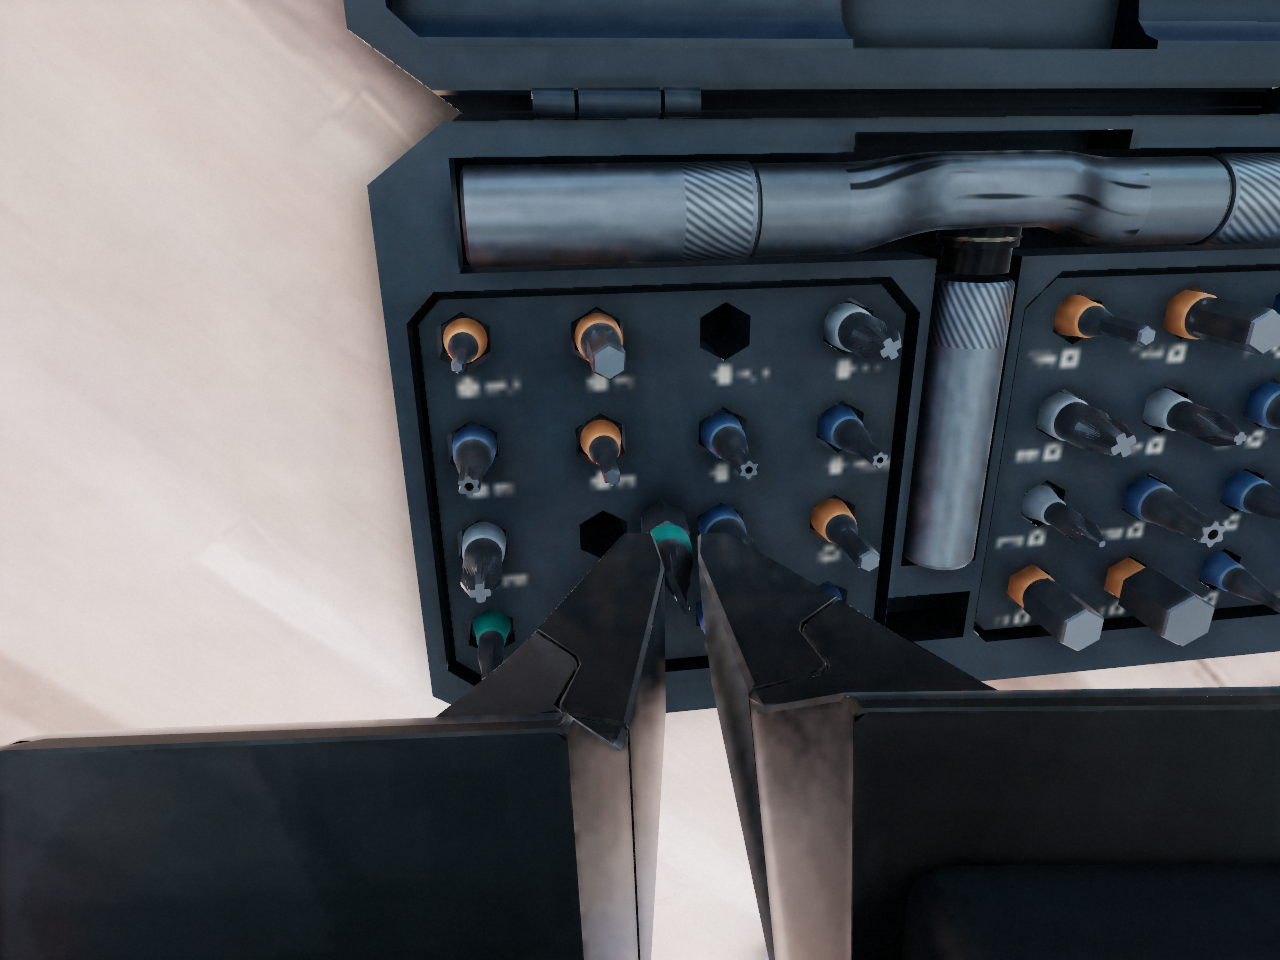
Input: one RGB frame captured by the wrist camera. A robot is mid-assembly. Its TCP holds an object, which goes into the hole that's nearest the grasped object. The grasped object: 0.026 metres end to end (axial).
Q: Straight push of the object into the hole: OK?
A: Not yet. Swing the object's back end 3 deg right and 7 deg farther from the camera, pivoting on its leading end. Move the object 8.9 mm left. Then slide it straight in.
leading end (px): [662, 523]
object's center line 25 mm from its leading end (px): [677, 591]
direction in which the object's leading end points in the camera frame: [-0.05, -0.27, 0.96]
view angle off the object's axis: 19 deg
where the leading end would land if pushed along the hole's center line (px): [660, 519]
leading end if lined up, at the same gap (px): [604, 539]
